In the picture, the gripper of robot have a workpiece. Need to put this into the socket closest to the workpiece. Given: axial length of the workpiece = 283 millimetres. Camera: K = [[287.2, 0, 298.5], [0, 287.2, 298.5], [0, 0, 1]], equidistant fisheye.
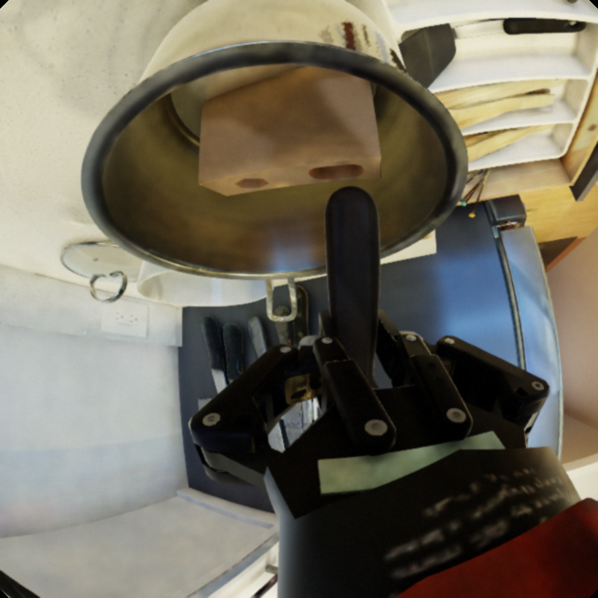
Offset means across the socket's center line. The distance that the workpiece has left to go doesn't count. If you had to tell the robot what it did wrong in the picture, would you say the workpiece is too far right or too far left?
I'd say it's too far right.

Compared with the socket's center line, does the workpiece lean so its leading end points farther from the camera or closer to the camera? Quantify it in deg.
4 degrees closer

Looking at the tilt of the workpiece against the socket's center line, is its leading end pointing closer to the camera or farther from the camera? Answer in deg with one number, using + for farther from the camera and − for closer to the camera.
-4

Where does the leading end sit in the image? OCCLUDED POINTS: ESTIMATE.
[349, 186]

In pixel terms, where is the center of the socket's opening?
[336, 172]

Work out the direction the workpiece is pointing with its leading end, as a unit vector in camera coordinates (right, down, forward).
[-0.05, -0.98, -0.17]

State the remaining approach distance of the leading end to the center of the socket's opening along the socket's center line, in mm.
8 mm

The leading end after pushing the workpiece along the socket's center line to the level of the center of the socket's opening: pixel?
[348, 172]

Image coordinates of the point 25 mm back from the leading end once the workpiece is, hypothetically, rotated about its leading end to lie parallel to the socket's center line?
[352, 230]

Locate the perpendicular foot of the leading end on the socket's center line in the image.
[337, 185]
